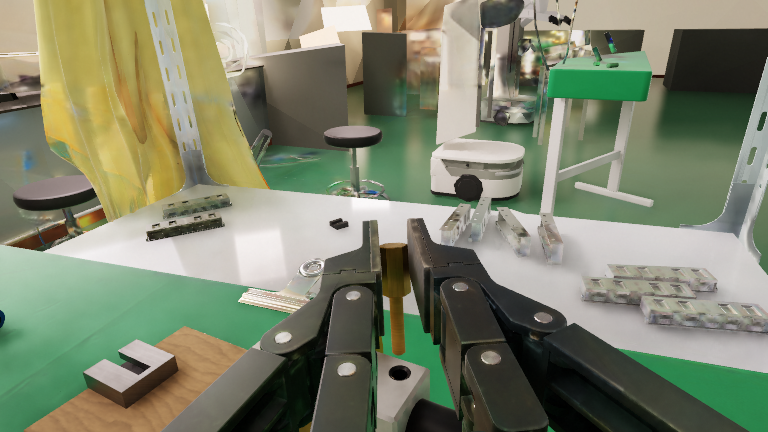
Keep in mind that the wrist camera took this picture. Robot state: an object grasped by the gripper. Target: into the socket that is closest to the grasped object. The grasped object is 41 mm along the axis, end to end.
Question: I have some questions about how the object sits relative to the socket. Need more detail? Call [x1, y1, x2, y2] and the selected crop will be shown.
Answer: [310, 250, 460, 400]
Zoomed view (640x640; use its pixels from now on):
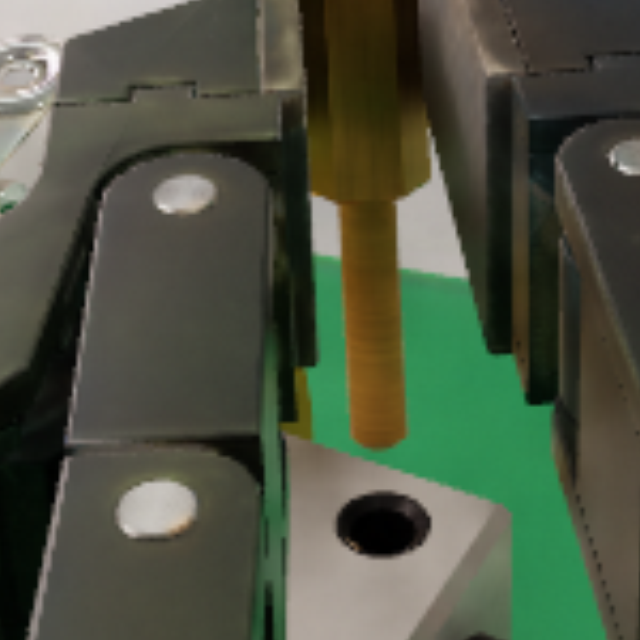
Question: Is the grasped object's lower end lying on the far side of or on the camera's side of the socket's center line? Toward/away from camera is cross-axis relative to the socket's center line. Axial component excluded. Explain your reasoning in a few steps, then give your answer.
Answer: Bottom at x=379, y=442, socket at x=383, y=524
Gap along the axis ≈ 1.0 mm
Pushed straight in, it lands at x=379, y=451
Its miss has a component of 72.6 px away from the camera
Scale that way ≈ 7.89 px/mm
Offset = 72.6 / 7.89 = 9.2 mm
So: Far side
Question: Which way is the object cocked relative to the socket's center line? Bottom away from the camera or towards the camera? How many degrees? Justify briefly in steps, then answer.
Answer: If it were straight, the object would be seen about 51° from end-on
It's seen about 66° from end-on
Its top leans 66 - 51 = 15° away from the camera, so its bottom points towards the camera
So: Towards, 15 deg
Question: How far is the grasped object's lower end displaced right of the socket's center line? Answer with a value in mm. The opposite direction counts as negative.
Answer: -0.1
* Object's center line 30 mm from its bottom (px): x=361, y=106
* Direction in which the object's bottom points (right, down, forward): [0.05, 0.99, 0.12]
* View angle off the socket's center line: 49 deg
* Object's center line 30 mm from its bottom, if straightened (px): x=372, y=141
